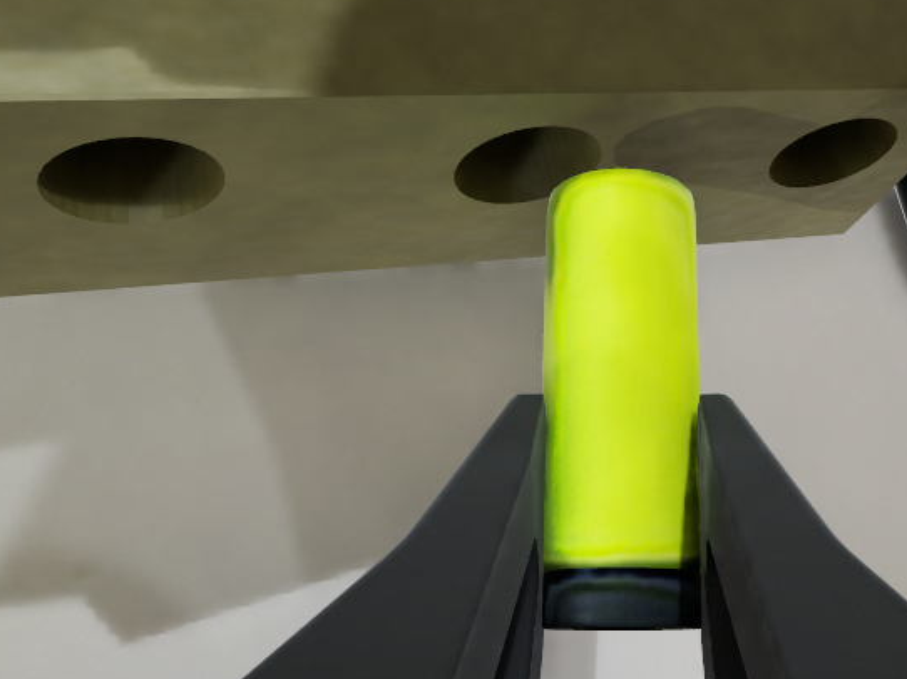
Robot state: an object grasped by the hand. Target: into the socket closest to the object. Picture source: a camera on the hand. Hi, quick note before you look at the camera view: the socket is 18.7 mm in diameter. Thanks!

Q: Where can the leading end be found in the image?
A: (621, 194)

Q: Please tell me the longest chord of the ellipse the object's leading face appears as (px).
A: 144

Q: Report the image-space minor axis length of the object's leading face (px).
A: 56

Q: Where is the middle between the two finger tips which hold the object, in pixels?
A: (621, 437)

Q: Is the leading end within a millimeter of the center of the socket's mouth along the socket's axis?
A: No

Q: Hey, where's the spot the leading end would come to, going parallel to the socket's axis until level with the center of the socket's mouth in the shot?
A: (604, 132)

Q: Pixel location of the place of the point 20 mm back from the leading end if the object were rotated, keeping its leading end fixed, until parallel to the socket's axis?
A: (663, 351)

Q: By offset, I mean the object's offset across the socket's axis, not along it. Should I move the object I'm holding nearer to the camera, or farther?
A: I should move it farther.

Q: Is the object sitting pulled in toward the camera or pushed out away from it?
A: Pulled in toward the camera, 4.0 mm.

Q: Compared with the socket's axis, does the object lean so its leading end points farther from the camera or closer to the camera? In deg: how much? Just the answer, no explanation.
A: 2.8° closer

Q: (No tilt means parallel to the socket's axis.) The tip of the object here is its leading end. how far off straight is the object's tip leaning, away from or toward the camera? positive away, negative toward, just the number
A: -2.8°

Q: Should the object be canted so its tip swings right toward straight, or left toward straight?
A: Left
